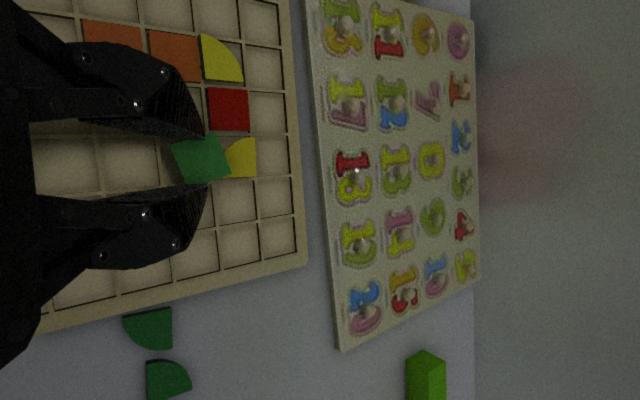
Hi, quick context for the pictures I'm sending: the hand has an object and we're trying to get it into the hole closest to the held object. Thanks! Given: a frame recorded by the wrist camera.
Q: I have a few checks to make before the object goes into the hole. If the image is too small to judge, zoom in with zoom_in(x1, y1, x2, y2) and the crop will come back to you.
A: zoom_in(120, 110, 240, 230)
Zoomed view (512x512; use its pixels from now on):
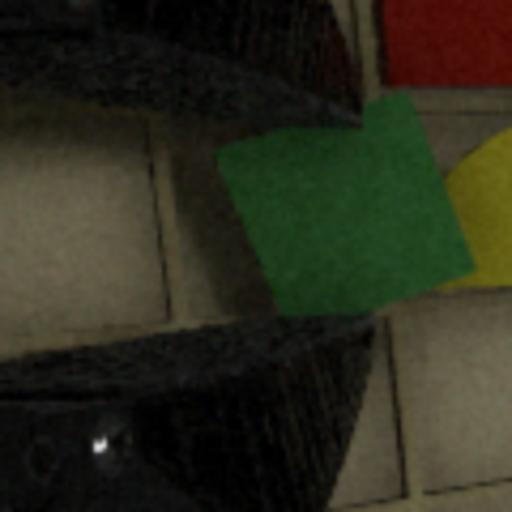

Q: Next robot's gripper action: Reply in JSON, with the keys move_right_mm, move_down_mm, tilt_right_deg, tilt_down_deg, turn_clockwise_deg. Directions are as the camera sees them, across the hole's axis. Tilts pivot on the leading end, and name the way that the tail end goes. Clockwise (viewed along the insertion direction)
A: {"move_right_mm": -5.7, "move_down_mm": -0.2, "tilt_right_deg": 9, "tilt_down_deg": -1, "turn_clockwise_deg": 16}

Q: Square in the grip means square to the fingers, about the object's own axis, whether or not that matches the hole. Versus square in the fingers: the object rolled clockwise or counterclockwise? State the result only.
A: Counterclockwise

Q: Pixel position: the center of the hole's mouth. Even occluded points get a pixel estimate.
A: (281, 214)

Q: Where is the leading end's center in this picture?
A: (346, 214)

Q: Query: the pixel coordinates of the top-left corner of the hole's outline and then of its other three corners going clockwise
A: (162, 115), (369, 112), (388, 303), (187, 321)

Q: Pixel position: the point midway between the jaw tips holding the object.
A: (338, 222)

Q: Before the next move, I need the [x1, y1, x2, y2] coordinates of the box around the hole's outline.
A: [162, 112, 388, 321]

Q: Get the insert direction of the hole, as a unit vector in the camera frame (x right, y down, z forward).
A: [-0.57, -0.07, 0.82]

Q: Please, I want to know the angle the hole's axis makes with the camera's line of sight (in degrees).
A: 13

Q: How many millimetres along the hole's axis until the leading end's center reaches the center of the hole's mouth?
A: Can't tell exactly when looking along the axis: probably 0 to 22 mm. A look from the side would settle it.

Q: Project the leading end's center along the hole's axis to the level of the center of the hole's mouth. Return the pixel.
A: (321, 216)
